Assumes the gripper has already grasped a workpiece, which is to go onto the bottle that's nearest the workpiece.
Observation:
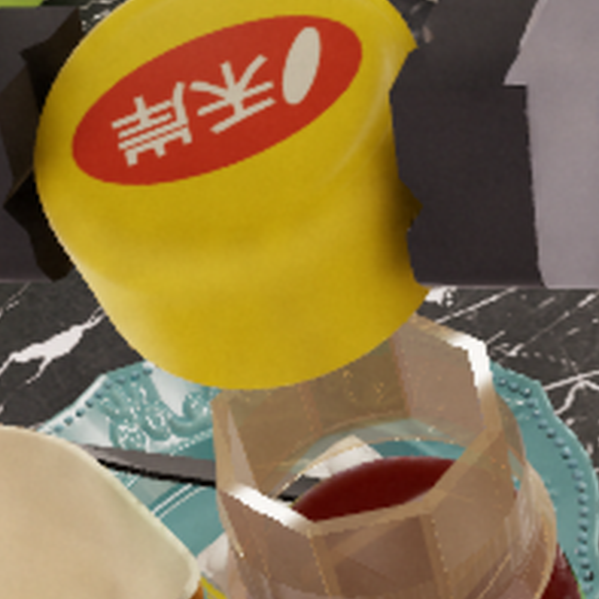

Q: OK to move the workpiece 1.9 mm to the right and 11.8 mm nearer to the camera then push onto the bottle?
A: Not yet. Tilt the workpiece's upper end 5° to the right and 11° further from the camera, pivoting on its leading end. Then make that move, and guide it straight on.
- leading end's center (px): (275, 229)
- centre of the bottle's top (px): (352, 414)
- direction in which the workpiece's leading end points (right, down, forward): [0.28, 0.44, 0.85]
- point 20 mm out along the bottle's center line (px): (304, 241)
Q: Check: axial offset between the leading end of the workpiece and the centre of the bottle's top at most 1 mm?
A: no
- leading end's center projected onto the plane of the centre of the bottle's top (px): (303, 326)
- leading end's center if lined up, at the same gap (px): (325, 317)
